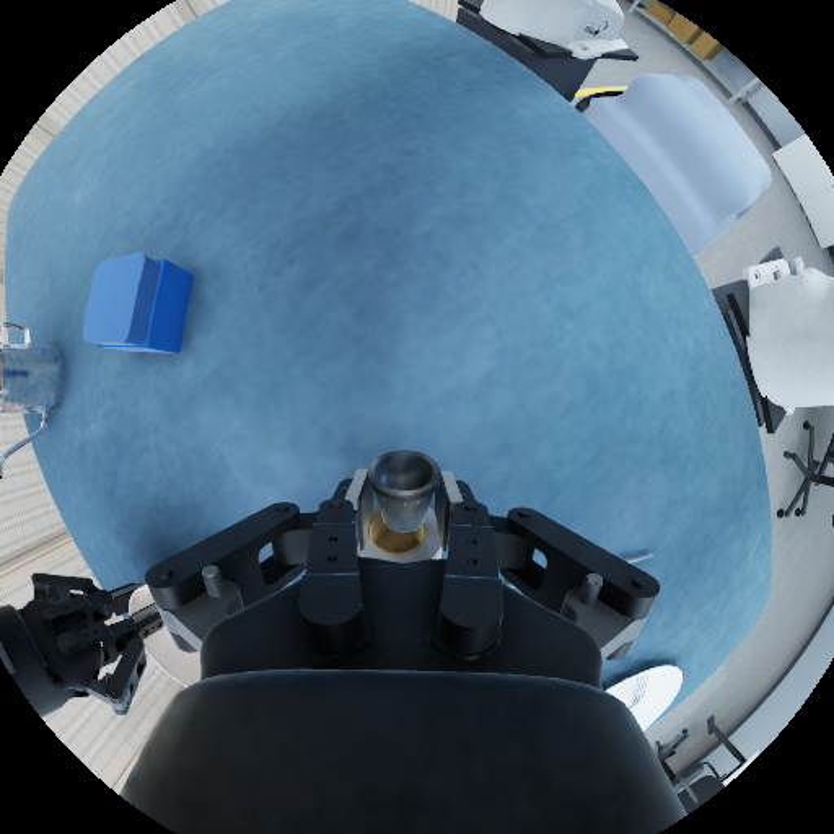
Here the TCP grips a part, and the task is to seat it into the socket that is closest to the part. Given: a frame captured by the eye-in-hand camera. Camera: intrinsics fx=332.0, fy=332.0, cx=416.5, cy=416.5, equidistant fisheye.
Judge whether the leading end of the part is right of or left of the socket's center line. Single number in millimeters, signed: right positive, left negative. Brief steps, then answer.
Leading end at (403, 518), socket at (396, 530)
Gap along the axis ≈ 10.6 mm
Pushed straight in, it lands at (403, 531)
Its miss has a component of 7.0 px right
Scale that way ≈ 1.93 px/mm
Offset = 7.0 / 1.93 = 3.6 mm
Answer: 3.6
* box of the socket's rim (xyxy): [369, 510, 423, 553]
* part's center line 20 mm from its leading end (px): (404, 489)
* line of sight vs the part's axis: 43°
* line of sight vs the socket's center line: 37°
